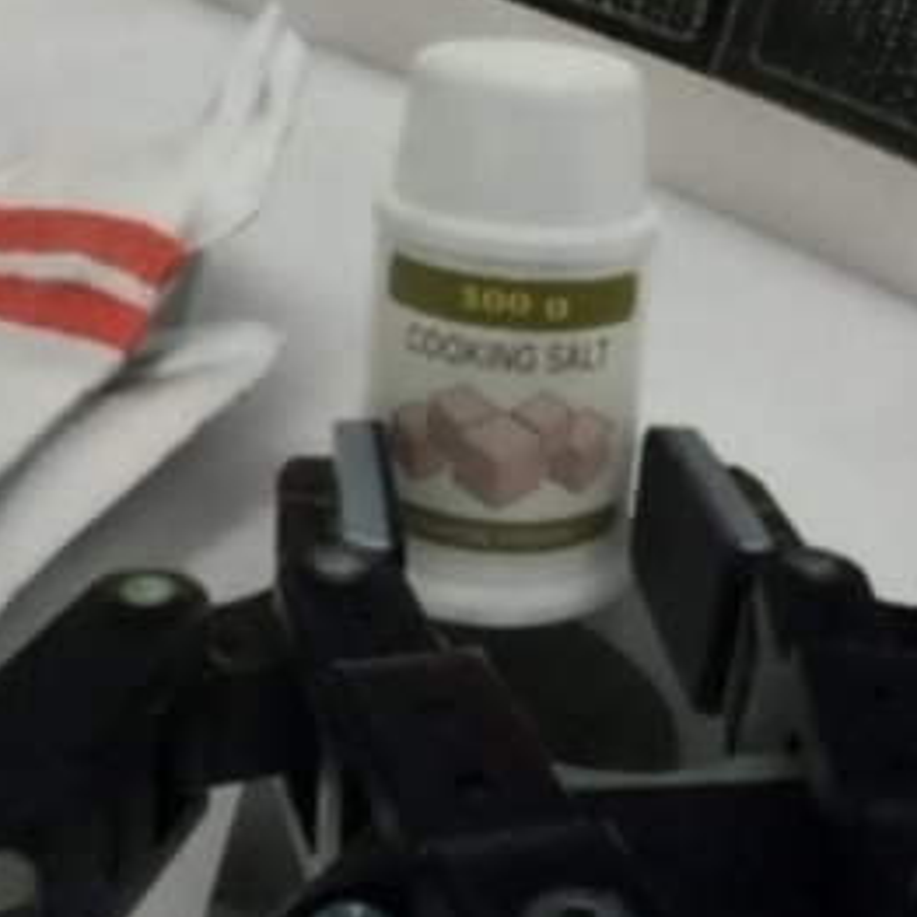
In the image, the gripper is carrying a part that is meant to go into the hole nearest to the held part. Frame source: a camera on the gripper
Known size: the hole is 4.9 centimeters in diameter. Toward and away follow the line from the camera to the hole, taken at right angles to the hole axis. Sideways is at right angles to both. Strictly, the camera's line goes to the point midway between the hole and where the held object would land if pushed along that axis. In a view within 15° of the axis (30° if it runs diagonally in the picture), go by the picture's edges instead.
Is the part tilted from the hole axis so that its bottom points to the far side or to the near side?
near side
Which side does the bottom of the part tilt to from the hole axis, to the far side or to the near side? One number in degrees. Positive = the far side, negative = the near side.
-6
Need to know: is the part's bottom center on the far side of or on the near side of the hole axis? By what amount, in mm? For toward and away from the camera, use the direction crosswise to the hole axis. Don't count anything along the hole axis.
10.5 mm to the far side
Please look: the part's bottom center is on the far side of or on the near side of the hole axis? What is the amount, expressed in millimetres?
10.5 mm to the far side
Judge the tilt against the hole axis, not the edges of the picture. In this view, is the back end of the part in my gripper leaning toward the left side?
Yes
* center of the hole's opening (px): (523, 713)
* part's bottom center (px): (483, 545)
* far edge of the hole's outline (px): (557, 614)
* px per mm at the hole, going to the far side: 4.7
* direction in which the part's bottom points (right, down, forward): [-0.04, 0.93, 0.36]
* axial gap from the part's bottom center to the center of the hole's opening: 18.3 mm
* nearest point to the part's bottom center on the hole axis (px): (562, 623)
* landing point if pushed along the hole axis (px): (451, 636)
